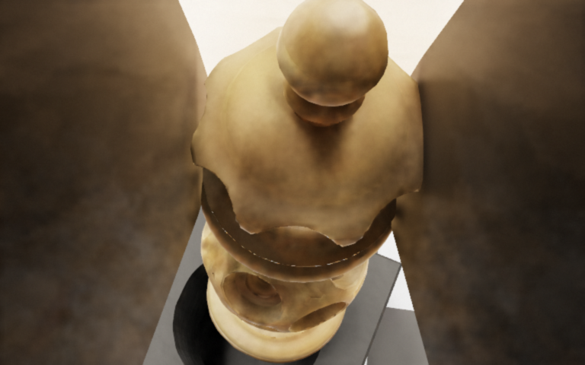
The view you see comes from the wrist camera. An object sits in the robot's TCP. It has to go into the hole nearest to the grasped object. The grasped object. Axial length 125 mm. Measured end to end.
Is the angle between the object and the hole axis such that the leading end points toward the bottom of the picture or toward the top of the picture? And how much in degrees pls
0.6° down

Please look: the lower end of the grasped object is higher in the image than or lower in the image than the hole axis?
Higher

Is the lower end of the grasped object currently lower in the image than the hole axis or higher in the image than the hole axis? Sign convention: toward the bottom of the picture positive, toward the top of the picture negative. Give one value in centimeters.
-0.68

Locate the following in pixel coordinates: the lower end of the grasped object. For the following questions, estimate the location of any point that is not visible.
(277, 290)

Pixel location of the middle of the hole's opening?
(249, 319)

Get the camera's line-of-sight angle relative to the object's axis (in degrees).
9.7

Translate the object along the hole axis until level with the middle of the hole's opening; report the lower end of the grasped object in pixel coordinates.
(278, 293)
